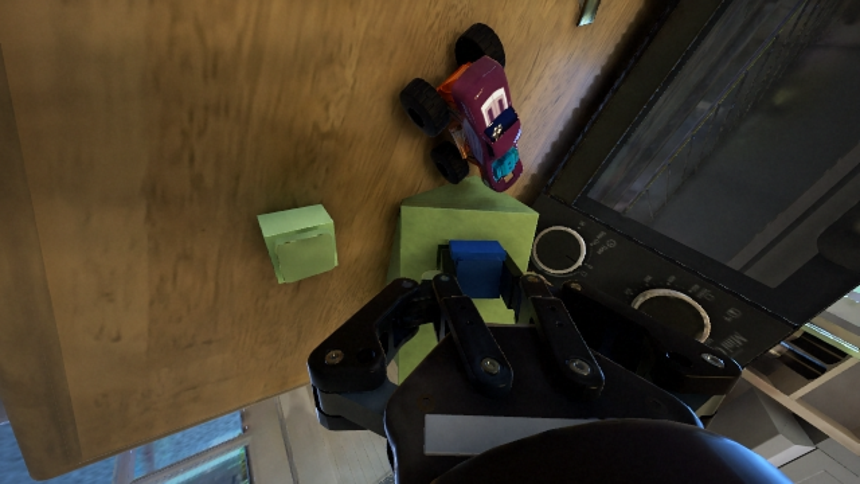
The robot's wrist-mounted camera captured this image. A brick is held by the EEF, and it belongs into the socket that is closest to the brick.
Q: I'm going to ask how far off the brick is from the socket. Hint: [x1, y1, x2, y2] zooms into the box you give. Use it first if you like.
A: [390, 160, 540, 310]
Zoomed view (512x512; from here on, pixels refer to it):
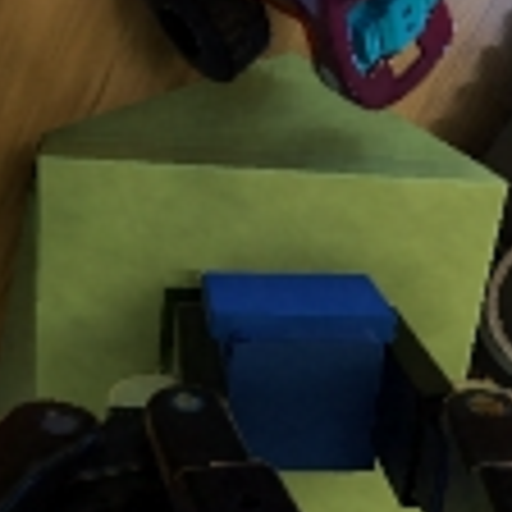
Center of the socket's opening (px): (244, 372)
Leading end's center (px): (279, 347)
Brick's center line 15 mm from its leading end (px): (292, 383)
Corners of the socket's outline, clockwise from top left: (163, 286), (343, 296), (319, 451), (152, 442)
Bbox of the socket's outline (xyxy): [152, 286, 343, 451]
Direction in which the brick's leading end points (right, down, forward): [-0.01, -0.37, 0.93]
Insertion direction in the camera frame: [0.00, -0.37, 0.93]
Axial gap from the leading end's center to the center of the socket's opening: 1.5 mm
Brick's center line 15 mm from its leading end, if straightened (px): (291, 383)
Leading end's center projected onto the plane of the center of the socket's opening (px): (277, 344)
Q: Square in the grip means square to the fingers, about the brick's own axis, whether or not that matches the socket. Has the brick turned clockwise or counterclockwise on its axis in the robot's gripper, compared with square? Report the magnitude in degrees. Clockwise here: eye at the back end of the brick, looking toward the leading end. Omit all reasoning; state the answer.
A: 0°
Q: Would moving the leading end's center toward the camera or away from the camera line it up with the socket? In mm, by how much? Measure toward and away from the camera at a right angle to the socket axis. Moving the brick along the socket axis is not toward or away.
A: 4.1 mm away
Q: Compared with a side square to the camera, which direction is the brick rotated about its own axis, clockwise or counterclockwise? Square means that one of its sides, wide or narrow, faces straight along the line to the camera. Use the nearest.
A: Clockwise
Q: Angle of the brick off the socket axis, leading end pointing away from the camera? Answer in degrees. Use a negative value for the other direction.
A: 0
